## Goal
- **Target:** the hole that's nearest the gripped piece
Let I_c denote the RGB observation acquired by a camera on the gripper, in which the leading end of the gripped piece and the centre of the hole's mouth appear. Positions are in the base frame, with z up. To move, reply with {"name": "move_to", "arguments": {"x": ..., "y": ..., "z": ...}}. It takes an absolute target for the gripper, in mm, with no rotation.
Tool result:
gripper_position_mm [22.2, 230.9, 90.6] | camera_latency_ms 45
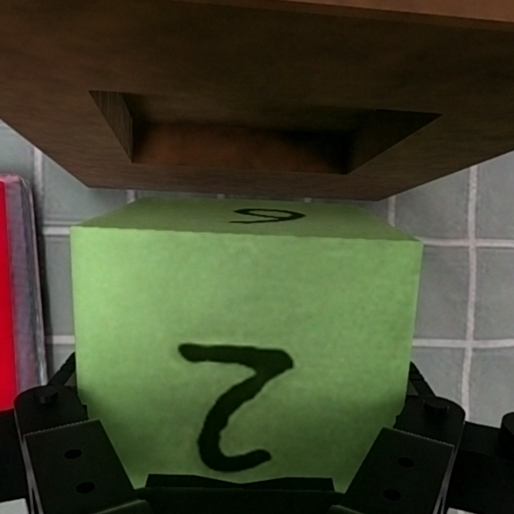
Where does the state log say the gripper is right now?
[22.2, 230.9, 90.6]
